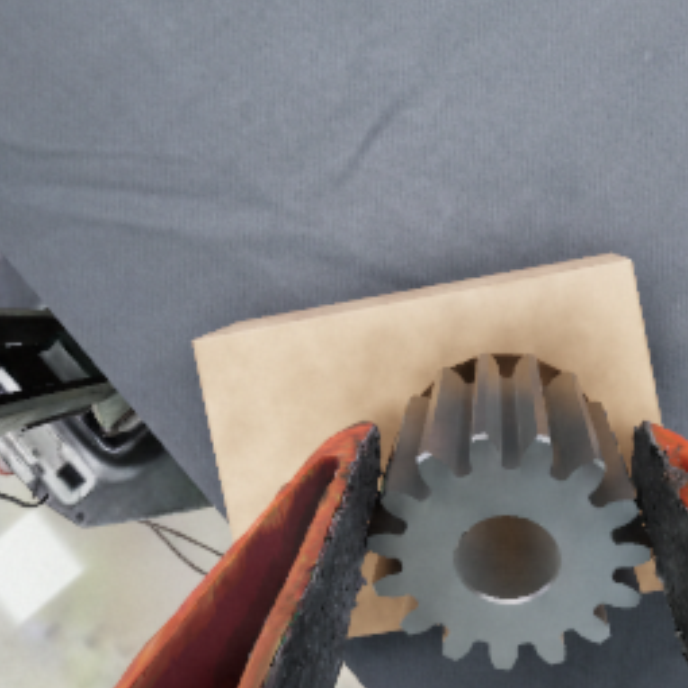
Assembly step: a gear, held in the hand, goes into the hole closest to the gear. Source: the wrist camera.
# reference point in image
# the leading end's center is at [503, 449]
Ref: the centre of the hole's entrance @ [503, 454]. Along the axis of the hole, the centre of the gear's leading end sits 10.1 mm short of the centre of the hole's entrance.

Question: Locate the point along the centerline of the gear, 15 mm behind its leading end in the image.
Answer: [505, 507]

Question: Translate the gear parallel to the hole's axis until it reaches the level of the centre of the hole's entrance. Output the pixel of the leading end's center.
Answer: [503, 428]

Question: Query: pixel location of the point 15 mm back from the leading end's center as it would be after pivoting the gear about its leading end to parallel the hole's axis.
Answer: [504, 490]

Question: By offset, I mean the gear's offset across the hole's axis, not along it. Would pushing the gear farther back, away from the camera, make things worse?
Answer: No

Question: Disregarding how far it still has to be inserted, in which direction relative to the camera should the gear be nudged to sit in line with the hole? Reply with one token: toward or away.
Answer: away

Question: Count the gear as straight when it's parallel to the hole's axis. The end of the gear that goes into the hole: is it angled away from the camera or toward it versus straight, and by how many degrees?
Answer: Toward the camera, 12°

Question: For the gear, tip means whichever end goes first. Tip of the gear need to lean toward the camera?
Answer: No
